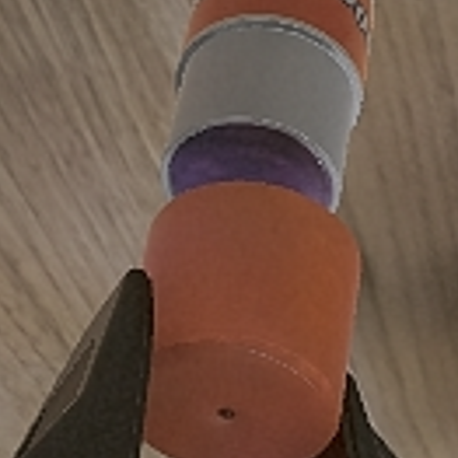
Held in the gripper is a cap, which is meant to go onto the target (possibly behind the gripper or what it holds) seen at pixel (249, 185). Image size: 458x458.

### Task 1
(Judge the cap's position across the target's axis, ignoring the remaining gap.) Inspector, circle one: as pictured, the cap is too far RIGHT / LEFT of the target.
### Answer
Right
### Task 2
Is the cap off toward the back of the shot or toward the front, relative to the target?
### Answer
Toward the front
